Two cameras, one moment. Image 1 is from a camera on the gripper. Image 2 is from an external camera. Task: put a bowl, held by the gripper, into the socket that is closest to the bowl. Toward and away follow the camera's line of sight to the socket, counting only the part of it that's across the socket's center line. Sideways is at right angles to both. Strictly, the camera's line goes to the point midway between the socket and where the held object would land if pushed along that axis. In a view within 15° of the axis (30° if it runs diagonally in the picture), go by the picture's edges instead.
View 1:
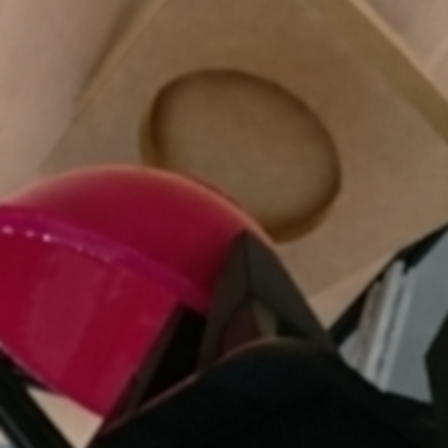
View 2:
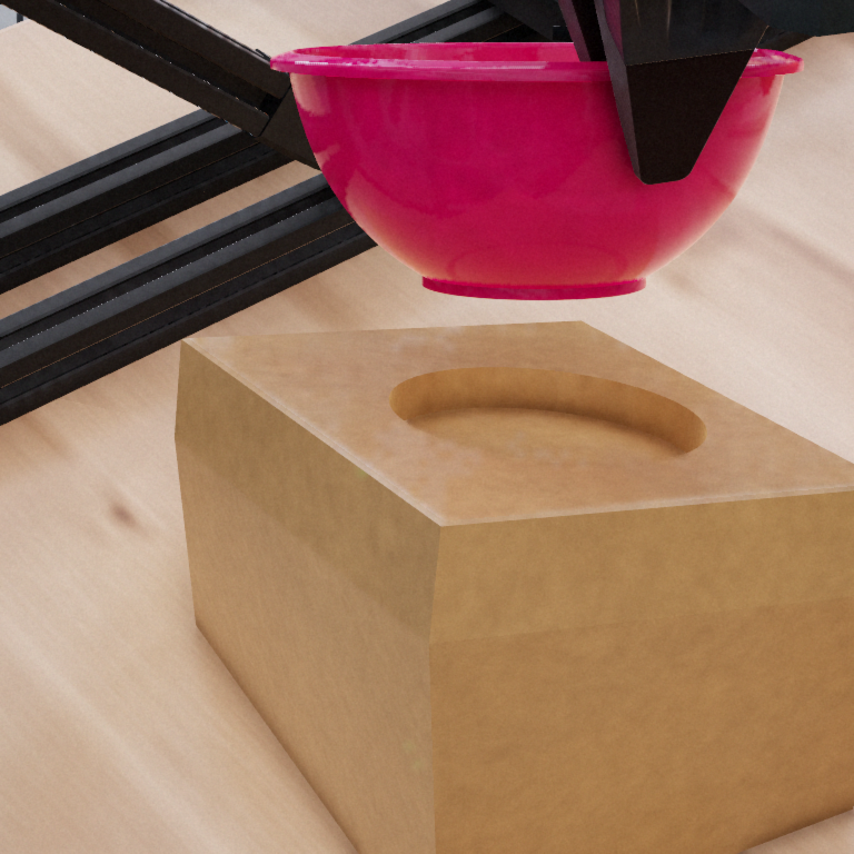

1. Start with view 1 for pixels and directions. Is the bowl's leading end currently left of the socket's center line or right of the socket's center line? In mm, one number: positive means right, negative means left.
-1.3
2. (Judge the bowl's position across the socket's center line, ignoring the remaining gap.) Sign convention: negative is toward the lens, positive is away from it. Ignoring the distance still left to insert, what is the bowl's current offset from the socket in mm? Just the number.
9.9
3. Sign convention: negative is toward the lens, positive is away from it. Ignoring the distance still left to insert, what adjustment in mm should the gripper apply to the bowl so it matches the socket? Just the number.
-9.9
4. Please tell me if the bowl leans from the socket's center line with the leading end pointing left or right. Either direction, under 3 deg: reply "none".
none
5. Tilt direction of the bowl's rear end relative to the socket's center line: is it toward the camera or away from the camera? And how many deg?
8 deg away
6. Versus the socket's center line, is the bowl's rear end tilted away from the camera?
Yes
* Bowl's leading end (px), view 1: [192, 231]
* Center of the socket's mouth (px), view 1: [235, 164]
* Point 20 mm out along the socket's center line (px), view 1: [214, 200]
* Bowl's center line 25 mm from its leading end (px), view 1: [156, 292]
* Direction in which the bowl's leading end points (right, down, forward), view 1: [0.41, -0.75, 0.52]
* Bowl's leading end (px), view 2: [533, 285]
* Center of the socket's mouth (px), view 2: [547, 413]
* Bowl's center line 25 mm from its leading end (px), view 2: [534, 173]
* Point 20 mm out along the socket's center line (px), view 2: [557, 327]
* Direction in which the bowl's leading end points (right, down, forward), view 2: [0.00, 0.98, 0.19]
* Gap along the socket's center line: 27.1 mm
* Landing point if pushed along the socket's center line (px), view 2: [521, 400]
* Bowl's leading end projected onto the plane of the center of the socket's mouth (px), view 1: [221, 181]
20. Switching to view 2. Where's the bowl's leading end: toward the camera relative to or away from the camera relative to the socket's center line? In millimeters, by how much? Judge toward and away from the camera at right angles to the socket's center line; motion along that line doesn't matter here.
7.7 mm away
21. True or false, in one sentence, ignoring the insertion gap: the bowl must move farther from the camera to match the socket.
False, it must not move farther from the camera.
